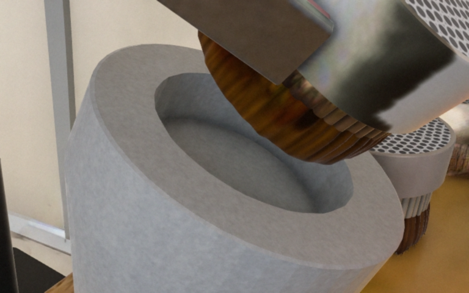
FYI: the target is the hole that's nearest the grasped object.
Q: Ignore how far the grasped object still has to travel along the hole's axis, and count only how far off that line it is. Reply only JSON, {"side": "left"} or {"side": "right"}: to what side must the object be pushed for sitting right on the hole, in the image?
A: {"side": "right"}
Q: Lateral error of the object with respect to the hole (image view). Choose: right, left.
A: Left
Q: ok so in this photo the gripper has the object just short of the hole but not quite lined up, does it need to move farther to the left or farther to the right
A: farther to the right
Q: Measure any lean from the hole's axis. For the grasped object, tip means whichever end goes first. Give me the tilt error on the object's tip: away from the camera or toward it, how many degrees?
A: Away from the camera, 13°
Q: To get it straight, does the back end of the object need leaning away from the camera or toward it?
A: Away from the camera
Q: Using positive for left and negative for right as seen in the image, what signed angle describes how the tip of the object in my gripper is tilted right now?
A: 17°
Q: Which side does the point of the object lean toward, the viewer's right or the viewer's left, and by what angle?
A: The viewer's left, 17°
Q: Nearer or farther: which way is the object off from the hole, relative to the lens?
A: Nearer
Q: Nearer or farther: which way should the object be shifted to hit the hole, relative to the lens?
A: Farther
